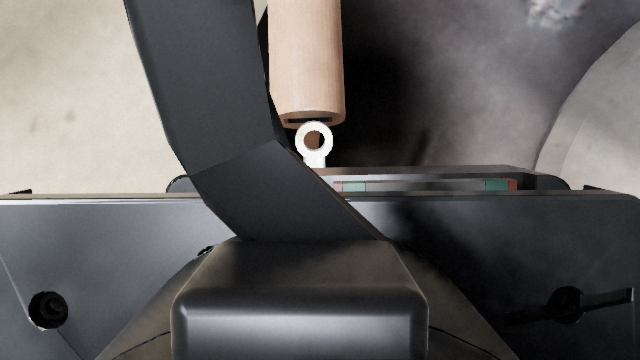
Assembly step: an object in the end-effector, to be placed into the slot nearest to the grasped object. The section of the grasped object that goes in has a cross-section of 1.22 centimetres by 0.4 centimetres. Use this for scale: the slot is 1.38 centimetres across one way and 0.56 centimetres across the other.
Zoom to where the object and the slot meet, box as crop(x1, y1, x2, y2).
crop(250, 70, 350, 170)
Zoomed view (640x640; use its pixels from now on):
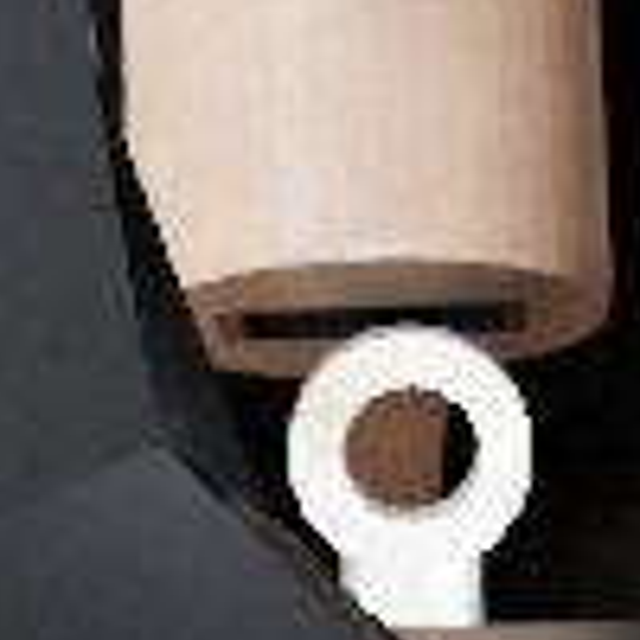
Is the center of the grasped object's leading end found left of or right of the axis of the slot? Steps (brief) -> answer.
Leading end at (408, 327), slot at (372, 322)
Gap along the axis ≈ 1.7 mm
Pushed straight in, it lands at (407, 295)
Its miss has a component of 35.4 px right
Scale that way ≈ 19.36 px/mm
Offset = 35.4 / 19.36 = 1.8 mm
Answer: Right
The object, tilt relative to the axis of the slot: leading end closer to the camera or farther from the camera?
Closer
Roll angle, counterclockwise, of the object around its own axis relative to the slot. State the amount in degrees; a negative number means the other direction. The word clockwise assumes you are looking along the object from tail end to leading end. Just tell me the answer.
-2
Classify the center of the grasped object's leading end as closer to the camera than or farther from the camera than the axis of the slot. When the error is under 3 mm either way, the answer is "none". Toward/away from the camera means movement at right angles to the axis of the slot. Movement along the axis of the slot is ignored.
Closer
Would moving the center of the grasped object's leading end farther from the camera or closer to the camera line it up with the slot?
Farther
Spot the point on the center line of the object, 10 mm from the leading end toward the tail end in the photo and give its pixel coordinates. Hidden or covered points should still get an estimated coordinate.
(411, 521)
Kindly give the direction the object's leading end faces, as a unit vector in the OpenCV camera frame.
[-0.02, -0.97, -0.24]
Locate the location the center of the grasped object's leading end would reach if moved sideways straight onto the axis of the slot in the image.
(373, 353)
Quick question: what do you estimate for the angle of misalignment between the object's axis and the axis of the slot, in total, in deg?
21
